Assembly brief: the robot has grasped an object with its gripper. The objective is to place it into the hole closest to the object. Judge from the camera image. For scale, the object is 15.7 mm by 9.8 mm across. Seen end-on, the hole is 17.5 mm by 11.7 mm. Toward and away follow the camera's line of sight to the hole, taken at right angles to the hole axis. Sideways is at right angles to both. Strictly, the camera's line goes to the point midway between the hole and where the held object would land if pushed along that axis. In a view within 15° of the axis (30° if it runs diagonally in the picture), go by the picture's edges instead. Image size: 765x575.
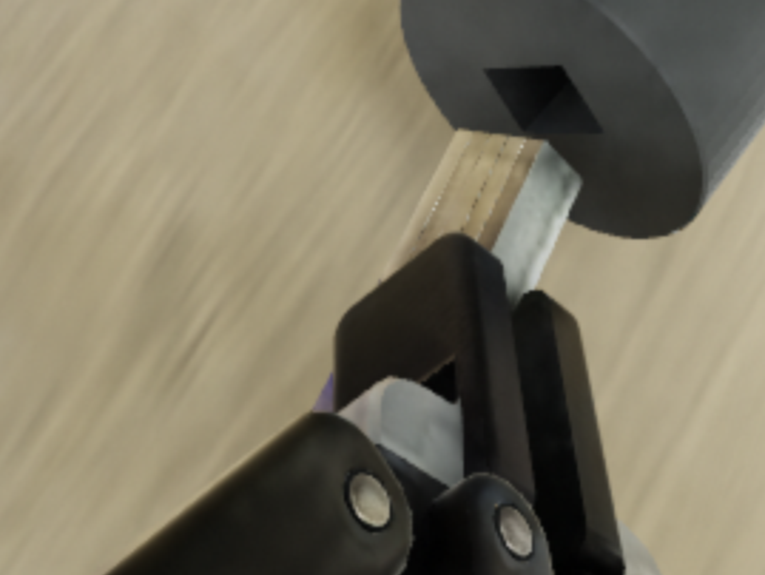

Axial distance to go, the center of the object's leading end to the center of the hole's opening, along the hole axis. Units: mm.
8.3 mm
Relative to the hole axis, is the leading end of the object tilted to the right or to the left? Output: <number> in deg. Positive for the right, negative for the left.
-15
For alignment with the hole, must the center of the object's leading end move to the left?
Yes
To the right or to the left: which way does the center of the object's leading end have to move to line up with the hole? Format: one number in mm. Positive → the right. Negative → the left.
-2.5
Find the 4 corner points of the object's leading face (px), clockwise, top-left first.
(458, 127), (548, 137), (584, 178), (494, 166)
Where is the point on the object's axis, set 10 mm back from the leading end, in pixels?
(488, 217)
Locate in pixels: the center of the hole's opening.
(542, 100)
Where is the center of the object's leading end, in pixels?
(520, 152)
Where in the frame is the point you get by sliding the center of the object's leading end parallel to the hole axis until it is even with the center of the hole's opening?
(556, 112)
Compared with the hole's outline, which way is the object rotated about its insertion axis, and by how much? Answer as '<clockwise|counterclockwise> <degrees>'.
clockwise 11
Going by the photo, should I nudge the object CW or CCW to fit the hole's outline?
Nudge it 11° CCW.
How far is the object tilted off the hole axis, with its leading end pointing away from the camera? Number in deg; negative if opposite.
-5
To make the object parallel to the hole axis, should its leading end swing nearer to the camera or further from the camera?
Further
